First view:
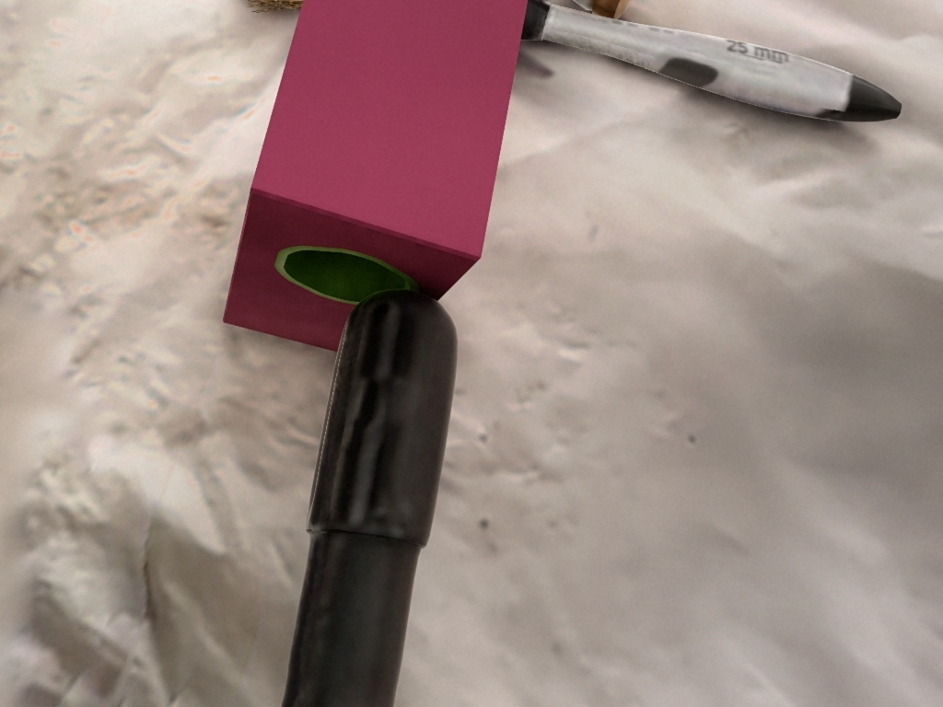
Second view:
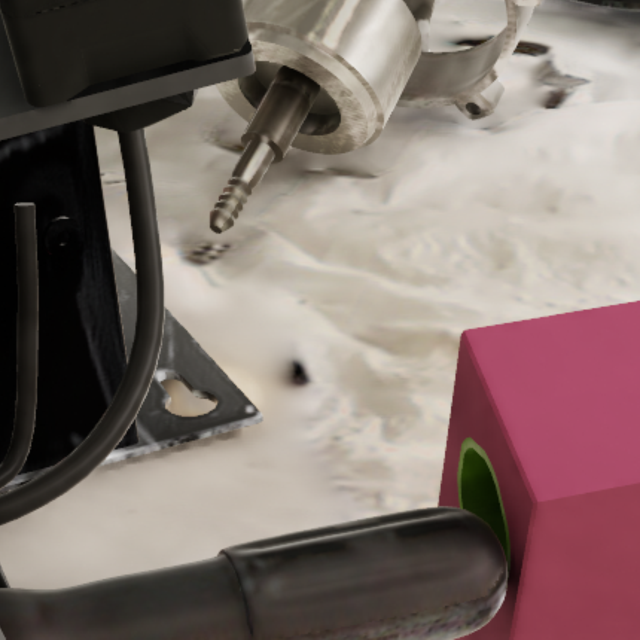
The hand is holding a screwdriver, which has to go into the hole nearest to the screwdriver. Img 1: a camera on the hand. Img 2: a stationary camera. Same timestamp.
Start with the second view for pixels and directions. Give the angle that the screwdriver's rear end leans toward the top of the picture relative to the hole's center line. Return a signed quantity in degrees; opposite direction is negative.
0
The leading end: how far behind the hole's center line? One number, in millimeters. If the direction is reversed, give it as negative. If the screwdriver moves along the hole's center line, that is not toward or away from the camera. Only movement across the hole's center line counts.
-8.4
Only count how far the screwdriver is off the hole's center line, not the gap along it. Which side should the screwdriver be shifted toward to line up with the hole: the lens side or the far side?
the far side
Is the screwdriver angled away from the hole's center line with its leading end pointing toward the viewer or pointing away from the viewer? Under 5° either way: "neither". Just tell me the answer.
neither
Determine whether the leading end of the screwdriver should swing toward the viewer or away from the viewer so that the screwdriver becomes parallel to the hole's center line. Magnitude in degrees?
toward, 3°
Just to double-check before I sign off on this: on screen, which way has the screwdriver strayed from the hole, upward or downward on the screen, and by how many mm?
Downward, 7.1 mm
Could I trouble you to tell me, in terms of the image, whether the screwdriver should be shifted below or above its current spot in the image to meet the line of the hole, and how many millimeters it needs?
Above, 7.1 mm
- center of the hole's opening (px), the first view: (346, 278)
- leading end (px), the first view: (407, 298)
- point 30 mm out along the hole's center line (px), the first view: (308, 445)
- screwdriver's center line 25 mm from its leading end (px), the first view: (385, 436)
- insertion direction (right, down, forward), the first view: [0.17, -0.94, 0.30]
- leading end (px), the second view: (498, 561)
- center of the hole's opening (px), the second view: (483, 517)
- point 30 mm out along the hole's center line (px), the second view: (298, 553)
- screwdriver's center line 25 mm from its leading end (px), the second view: (343, 593)
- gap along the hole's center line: 1.4 mm
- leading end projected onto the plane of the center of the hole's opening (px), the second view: (506, 560)
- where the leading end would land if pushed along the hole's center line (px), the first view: (408, 290)
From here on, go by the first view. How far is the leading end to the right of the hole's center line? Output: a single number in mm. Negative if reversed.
11.0
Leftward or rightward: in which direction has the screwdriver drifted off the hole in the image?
Rightward
